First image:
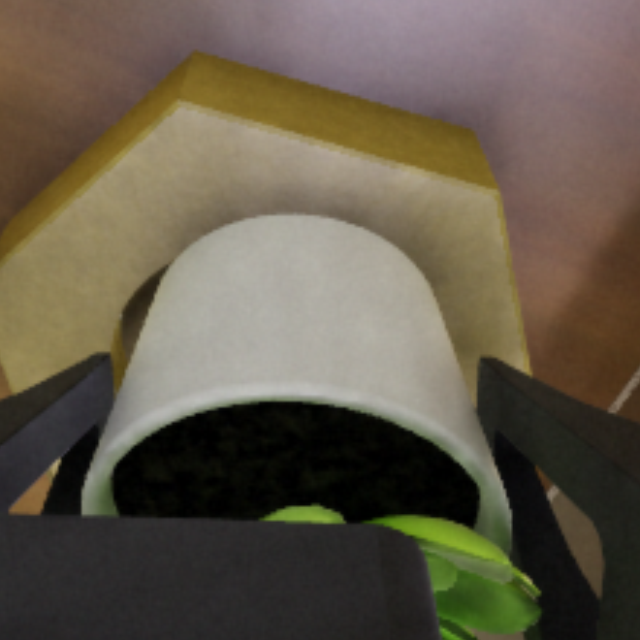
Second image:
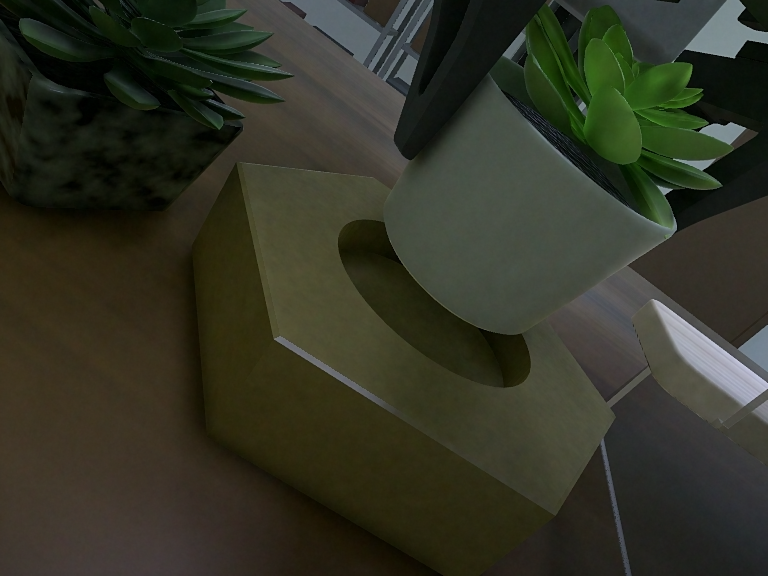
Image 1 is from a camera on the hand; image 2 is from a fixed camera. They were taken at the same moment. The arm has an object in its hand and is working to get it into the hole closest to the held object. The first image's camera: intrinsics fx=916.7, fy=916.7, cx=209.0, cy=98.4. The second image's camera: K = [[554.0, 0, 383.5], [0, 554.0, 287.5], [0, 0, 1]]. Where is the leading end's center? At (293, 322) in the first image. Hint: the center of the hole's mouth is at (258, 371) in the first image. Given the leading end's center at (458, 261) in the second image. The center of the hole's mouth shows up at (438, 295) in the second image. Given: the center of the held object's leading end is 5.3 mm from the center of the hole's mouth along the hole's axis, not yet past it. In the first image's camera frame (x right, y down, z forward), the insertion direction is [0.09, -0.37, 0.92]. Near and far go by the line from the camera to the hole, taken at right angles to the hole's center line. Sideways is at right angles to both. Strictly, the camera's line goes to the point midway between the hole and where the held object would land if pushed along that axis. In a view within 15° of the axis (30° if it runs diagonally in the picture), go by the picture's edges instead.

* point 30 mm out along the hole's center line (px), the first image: (251, 472)
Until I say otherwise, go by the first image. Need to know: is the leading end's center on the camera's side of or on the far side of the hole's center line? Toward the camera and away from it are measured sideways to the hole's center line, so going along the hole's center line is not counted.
camera's side
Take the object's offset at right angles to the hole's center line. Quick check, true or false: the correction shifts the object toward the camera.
False
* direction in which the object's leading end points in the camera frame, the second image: [-0.56, 0.63, 0.54]
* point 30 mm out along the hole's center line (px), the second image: (505, 215)
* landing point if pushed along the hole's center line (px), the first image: (294, 308)
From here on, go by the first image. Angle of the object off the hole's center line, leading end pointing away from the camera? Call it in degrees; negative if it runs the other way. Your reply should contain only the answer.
-8
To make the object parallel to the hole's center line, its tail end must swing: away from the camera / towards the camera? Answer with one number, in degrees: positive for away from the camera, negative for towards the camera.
-8
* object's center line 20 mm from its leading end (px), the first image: (293, 396)
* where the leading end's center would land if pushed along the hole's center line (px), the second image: (448, 273)
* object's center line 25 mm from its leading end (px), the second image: (512, 204)
